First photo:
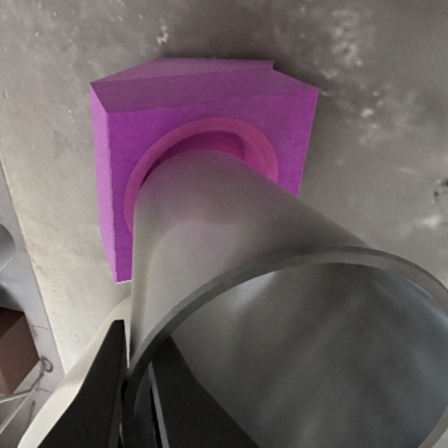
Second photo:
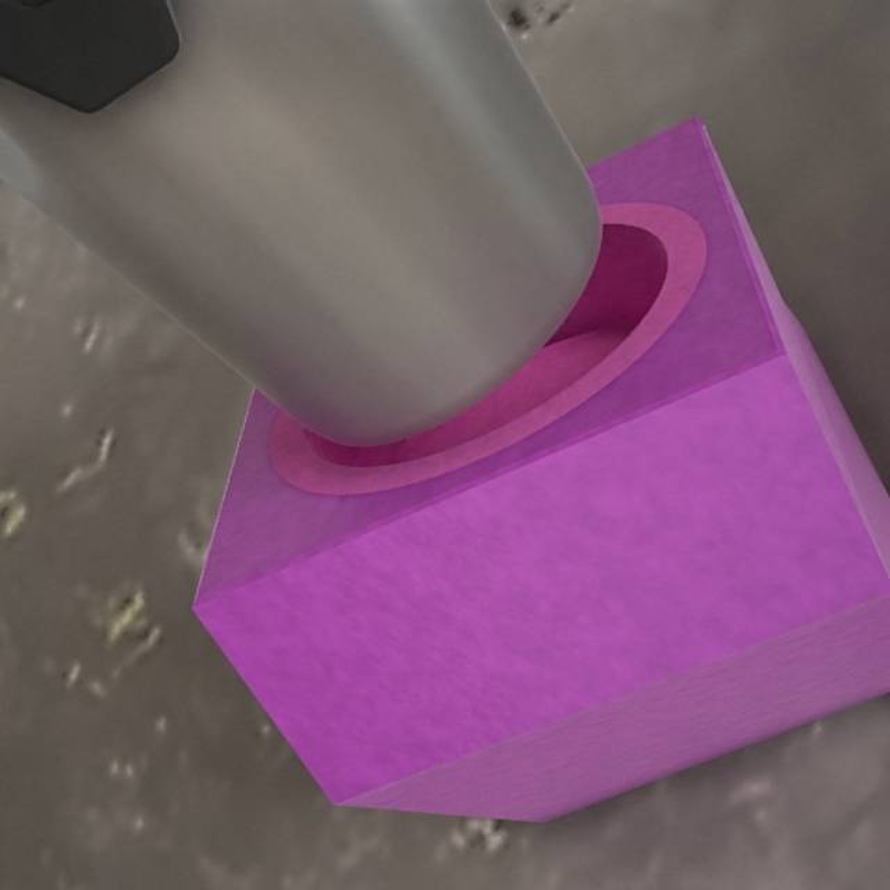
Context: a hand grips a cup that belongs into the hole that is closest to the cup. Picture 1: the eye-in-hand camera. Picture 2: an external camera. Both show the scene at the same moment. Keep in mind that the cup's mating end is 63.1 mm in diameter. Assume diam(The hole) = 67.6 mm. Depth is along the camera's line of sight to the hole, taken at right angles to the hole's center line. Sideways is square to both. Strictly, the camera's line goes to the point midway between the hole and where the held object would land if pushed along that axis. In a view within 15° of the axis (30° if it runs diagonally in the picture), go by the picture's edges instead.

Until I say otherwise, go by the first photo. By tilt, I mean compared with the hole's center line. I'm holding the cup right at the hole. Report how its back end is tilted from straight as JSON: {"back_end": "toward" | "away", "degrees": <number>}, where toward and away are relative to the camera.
{"back_end": "toward", "degrees": 12}
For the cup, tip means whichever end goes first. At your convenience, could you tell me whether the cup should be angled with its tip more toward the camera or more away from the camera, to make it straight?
Toward
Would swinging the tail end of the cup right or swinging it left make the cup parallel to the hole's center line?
right
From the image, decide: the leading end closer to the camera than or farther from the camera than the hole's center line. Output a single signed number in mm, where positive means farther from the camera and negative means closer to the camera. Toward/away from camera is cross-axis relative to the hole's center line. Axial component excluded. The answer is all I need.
-4.4
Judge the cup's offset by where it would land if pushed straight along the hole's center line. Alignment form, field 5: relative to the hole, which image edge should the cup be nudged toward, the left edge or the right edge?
Right edge
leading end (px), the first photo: [197, 207]
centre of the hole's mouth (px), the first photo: [204, 194]
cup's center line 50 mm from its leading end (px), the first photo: [232, 275]
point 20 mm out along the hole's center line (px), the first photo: [222, 218]
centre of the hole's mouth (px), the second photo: [480, 338]
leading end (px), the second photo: [451, 310]
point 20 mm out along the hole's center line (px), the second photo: [424, 238]
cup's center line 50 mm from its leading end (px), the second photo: [253, 77]
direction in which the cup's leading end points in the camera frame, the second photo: [0.57, 0.62, 0.54]
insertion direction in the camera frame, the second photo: [0.46, 0.78, 0.43]
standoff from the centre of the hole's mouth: 9.6 mm
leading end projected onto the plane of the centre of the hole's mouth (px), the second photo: [478, 358]
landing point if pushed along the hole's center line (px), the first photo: [189, 196]
